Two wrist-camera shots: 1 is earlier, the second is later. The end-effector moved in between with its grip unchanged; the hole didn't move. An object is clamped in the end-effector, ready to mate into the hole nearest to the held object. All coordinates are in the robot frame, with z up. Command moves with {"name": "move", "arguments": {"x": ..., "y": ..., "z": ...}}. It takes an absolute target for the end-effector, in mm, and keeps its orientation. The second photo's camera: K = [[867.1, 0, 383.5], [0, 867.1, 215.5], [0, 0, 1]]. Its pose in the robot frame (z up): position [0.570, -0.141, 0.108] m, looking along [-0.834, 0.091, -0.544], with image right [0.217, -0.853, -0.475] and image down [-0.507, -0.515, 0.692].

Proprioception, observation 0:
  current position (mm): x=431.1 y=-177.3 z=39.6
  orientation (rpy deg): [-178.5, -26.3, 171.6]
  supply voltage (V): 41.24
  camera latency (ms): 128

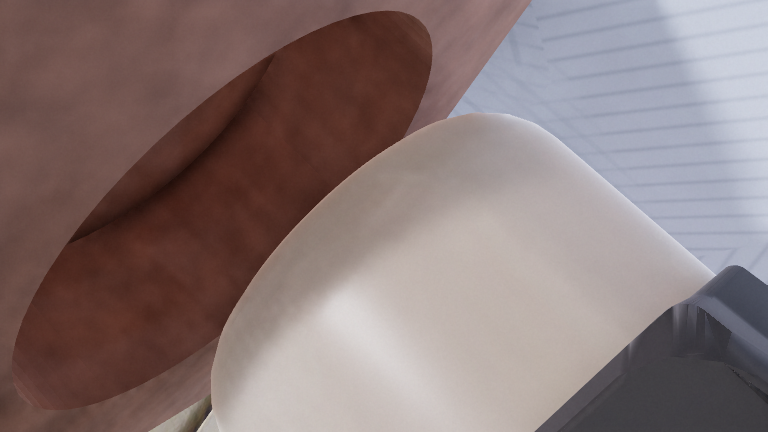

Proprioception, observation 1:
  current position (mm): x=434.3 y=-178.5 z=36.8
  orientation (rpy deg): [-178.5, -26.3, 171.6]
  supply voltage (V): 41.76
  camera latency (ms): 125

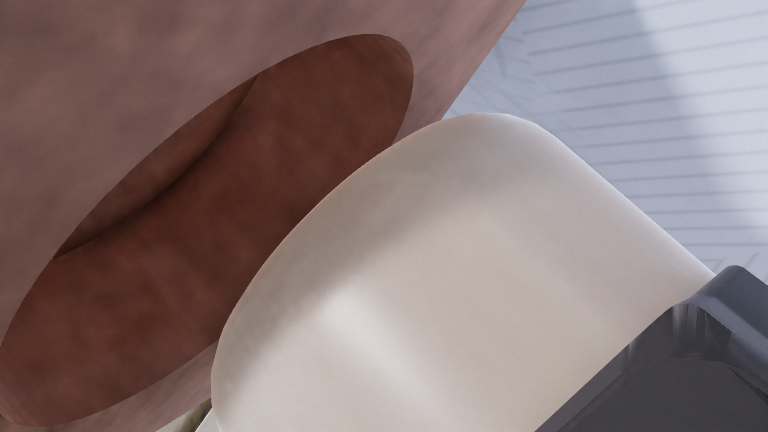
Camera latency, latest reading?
125 ms
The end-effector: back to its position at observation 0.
{"name": "move", "arguments": {"x": 431.1, "y": -177.3, "z": 39.6}}
